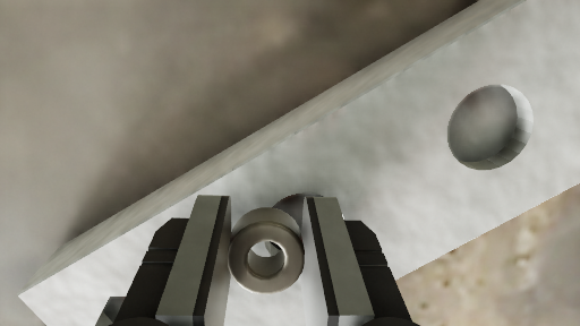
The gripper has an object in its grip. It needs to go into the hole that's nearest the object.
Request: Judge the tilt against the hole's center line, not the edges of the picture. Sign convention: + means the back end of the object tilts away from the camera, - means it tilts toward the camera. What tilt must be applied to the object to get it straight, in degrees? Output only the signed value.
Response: +6

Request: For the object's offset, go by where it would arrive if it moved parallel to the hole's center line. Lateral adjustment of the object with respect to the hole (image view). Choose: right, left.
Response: Right

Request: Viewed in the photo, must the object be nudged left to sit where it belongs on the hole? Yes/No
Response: No

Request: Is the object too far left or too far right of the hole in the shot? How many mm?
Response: Left, 9 mm
